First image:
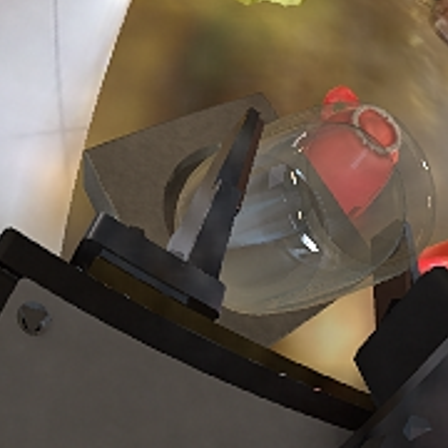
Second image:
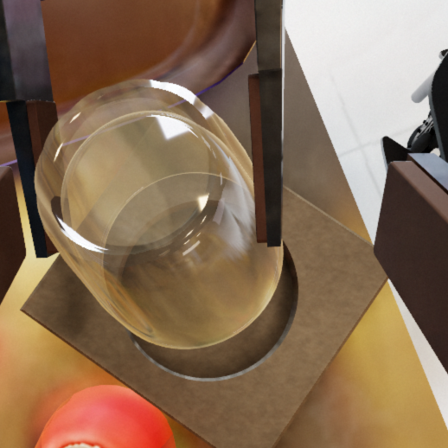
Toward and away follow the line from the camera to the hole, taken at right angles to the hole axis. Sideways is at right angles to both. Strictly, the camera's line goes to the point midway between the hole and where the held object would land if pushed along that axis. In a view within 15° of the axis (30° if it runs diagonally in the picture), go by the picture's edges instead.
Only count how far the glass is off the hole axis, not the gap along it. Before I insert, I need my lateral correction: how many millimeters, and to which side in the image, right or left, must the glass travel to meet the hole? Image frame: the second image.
8 mm, right

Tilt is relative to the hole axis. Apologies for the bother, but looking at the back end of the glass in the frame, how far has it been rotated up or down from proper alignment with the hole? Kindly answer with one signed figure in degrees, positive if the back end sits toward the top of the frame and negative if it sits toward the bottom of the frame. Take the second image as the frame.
+9.9°

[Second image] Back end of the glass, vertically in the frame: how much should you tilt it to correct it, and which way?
9.9°, down

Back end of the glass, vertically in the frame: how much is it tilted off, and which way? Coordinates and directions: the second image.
9.9°, up

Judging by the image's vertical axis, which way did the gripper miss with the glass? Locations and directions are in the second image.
Up

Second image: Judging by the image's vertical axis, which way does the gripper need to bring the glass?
Down

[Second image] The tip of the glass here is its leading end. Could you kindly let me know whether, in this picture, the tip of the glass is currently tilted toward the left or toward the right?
The tip is tilted toward the right.

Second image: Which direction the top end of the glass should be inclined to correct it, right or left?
It should be inclined to the right.
